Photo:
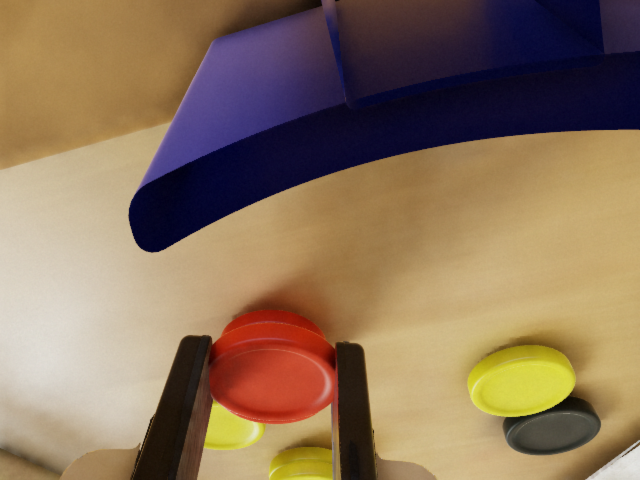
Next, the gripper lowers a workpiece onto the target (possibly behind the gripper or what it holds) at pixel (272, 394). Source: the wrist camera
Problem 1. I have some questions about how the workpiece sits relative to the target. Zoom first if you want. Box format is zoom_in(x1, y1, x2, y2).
zoom_in(110, 160, 430, 480)
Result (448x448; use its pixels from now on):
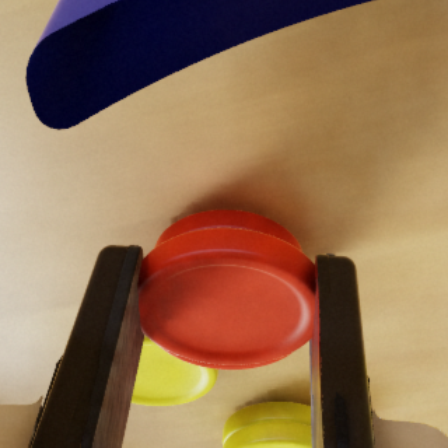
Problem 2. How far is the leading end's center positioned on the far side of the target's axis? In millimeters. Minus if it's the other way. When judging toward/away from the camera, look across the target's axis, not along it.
-19.4
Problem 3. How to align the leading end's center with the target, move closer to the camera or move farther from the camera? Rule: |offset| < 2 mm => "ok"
farther
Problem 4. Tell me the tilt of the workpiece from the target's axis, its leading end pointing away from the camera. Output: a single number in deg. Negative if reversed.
0
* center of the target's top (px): [227, 328]
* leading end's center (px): [229, 286]
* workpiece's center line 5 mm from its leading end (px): [227, 312]
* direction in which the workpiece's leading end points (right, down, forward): [0.00, -0.64, 0.77]
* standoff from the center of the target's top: 4.3 mm
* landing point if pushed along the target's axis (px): [231, 266]
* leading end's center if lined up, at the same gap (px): [226, 349]
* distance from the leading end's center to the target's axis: 19.4 mm
